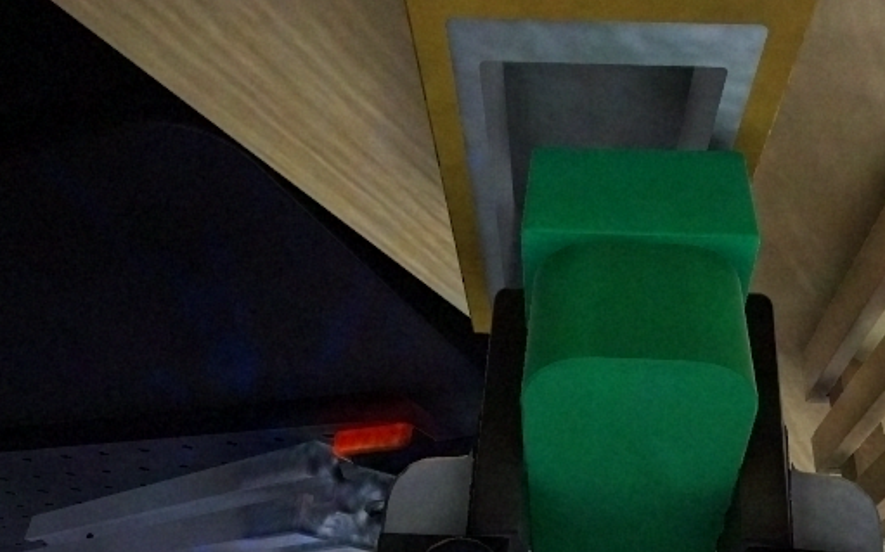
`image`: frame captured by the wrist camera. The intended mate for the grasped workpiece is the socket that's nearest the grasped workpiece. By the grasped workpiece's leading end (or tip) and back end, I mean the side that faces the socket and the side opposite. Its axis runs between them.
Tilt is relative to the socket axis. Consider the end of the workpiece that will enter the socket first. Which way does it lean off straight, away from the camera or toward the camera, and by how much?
Away from the camera, 15°
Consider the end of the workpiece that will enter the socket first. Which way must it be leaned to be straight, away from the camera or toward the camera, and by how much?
Toward the camera, 15°
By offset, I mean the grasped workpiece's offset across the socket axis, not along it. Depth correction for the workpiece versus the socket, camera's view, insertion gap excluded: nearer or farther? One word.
nearer
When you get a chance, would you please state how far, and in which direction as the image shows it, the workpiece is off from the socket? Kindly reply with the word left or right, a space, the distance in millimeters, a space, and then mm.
right 6 mm
